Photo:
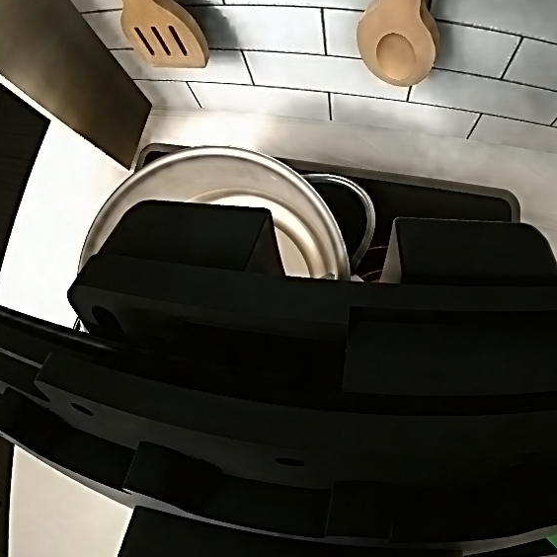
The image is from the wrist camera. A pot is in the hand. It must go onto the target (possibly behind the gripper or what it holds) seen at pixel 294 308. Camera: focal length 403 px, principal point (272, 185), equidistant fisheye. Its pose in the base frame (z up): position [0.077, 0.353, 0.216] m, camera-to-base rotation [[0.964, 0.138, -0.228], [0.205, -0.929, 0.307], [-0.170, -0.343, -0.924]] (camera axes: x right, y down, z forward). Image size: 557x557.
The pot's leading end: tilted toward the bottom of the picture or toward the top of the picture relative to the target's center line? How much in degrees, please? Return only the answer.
1.0° up

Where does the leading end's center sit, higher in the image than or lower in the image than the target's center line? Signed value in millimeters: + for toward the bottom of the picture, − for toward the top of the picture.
-6.6

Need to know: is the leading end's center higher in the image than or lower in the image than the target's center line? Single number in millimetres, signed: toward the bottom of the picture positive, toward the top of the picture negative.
-6.6

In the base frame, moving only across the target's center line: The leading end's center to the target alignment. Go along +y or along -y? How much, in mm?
0.6 mm -y

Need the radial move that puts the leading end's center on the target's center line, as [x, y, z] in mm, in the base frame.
[29.0, -0.6, 0.0]

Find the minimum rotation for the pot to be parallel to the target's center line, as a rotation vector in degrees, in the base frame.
[-1, 0, 0]

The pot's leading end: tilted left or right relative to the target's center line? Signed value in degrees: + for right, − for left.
0.2

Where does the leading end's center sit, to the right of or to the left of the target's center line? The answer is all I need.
left

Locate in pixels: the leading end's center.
(231, 292)

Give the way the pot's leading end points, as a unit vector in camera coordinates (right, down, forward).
[0.17, 0.33, 0.93]

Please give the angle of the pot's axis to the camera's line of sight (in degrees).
16.2

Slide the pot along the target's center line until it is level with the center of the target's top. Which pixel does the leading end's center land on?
(249, 298)
